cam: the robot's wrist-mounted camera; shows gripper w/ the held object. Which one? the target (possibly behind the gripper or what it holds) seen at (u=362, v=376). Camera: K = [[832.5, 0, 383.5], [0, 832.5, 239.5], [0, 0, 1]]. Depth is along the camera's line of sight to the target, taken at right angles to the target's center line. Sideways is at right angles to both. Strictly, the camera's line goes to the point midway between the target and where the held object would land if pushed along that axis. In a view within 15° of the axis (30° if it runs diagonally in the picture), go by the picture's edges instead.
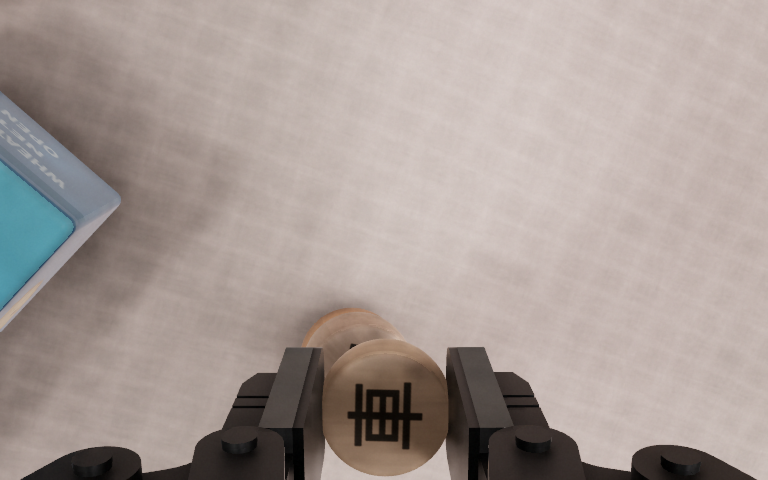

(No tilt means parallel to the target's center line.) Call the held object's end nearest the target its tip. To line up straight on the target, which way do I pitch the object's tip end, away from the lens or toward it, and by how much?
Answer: Toward the lens, 10°
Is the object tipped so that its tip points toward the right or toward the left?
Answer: Its tip points toward the right.
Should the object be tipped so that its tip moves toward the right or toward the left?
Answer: Its tip should move toward the left.
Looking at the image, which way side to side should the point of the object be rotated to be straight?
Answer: Left
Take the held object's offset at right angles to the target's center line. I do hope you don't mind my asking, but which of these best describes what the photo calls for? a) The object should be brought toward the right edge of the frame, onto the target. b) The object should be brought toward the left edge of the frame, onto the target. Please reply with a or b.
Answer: b
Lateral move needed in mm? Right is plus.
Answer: -2.2 mm
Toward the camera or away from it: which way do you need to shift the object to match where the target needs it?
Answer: Away
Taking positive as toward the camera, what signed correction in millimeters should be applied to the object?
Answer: -3.8 mm
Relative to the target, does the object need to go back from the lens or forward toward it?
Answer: Back from the lens, 3.8 mm.
